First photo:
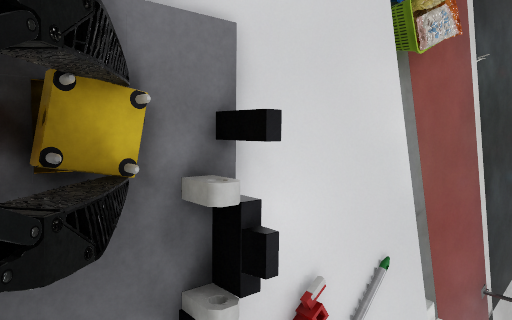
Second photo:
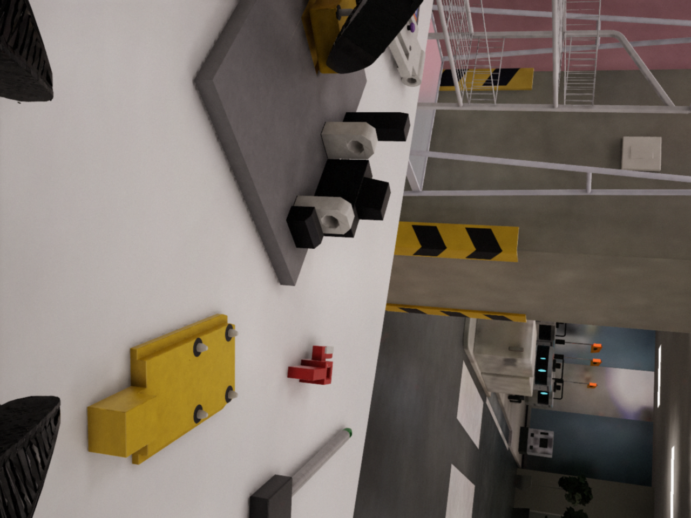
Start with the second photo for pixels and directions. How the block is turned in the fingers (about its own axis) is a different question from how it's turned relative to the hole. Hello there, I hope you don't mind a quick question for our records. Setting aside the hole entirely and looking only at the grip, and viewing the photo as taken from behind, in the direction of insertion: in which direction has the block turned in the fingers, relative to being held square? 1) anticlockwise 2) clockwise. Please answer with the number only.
2
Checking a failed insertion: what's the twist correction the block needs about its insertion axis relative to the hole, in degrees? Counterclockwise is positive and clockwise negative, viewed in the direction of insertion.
11°
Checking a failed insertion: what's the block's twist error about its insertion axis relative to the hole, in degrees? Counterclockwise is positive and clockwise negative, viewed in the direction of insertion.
-11°
